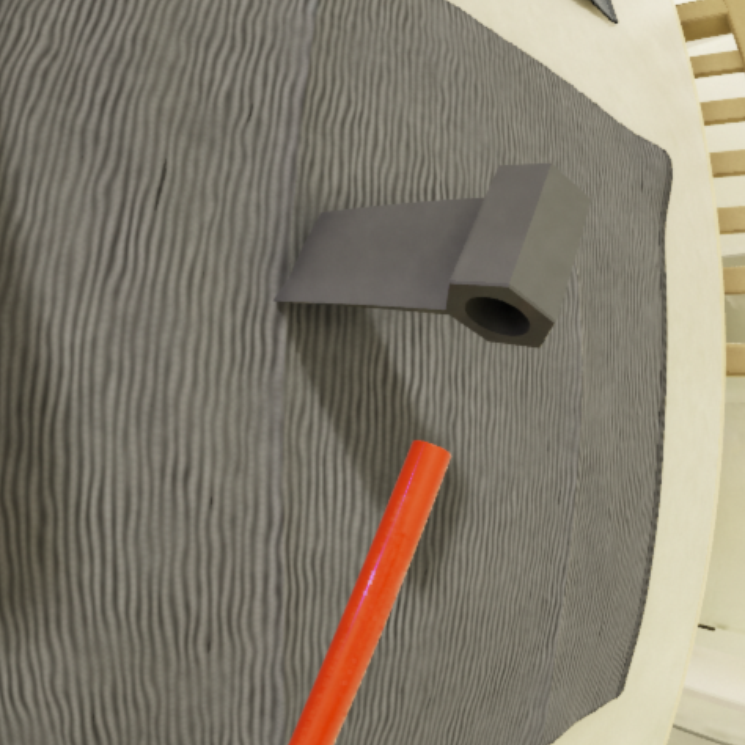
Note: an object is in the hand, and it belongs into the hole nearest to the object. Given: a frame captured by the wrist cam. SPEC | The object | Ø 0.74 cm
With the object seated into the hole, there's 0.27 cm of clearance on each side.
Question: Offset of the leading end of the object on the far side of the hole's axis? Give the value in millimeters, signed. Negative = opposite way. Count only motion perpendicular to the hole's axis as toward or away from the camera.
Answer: 4

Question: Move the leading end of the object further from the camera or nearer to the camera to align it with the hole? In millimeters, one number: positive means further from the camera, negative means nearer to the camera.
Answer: -4

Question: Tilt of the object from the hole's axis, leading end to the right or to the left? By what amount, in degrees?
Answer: 1° left

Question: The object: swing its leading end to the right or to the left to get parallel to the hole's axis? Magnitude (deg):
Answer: 1° right
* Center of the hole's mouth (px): (497, 317)
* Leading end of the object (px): (432, 448)
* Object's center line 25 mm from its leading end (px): (379, 581)
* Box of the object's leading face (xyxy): [412, 439, 451, 456]
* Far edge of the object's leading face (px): (430, 452)
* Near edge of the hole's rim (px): (503, 301)
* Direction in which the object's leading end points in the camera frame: [0.37, -0.90, 0.25]
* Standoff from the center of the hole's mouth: 27 mm
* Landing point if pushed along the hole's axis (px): (482, 321)
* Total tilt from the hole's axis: 1°
